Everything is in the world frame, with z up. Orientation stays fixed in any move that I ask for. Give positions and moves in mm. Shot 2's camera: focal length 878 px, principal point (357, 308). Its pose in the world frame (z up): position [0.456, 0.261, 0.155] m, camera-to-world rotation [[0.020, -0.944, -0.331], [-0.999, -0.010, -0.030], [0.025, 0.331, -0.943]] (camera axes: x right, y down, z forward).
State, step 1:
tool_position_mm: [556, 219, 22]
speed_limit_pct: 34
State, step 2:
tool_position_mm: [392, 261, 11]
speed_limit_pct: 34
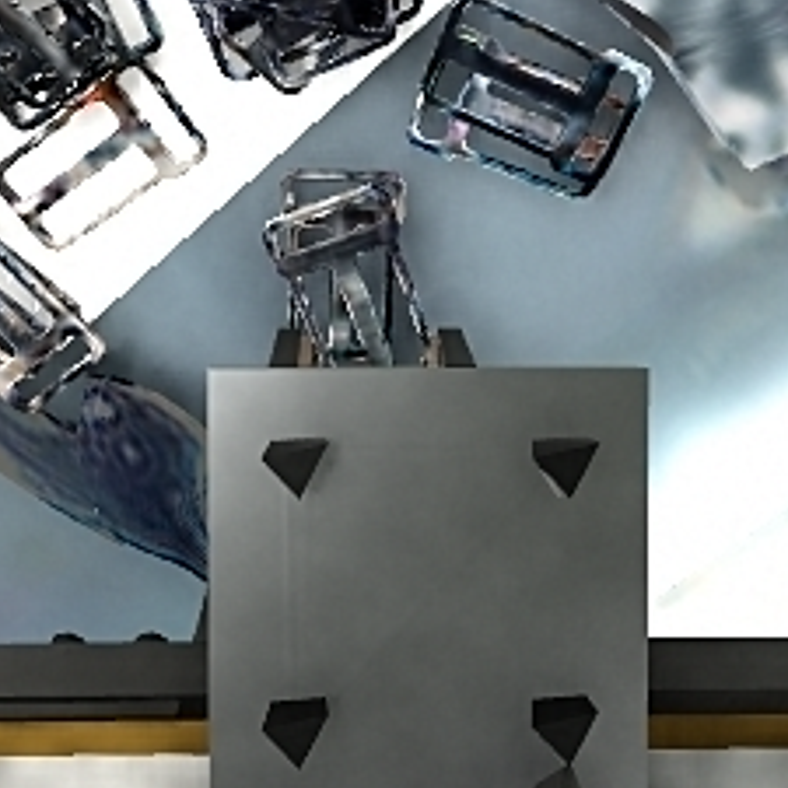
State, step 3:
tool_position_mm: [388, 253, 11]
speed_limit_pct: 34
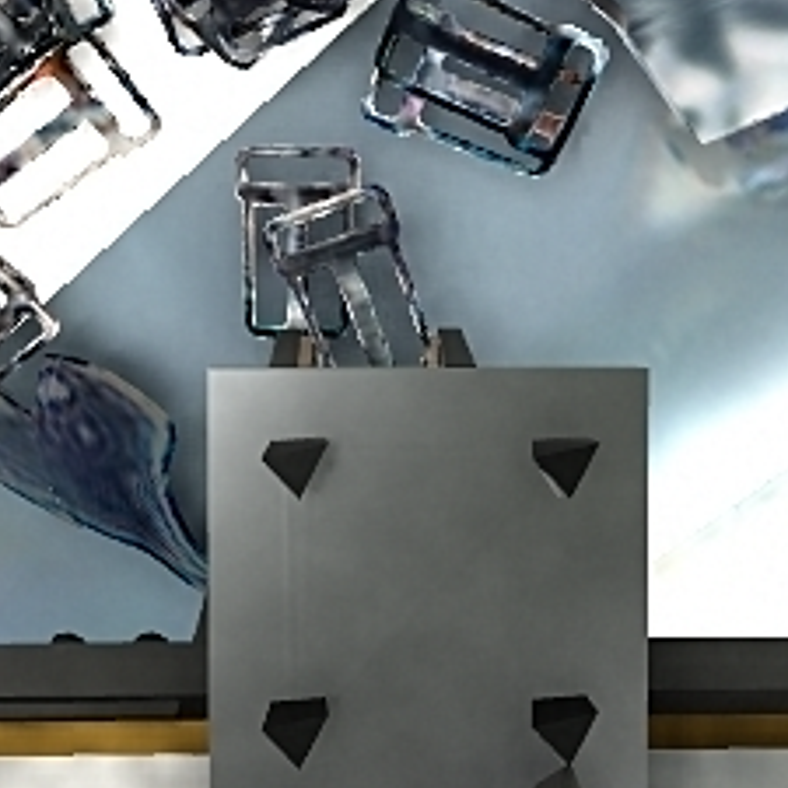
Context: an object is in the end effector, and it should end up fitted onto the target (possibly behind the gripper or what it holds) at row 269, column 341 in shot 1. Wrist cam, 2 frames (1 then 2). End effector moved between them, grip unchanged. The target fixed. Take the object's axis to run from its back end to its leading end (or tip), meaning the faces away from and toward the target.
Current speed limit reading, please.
34%

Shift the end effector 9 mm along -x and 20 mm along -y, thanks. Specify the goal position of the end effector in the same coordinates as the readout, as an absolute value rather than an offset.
[379, 233, 11]

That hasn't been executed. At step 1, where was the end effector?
[556, 219, 22]
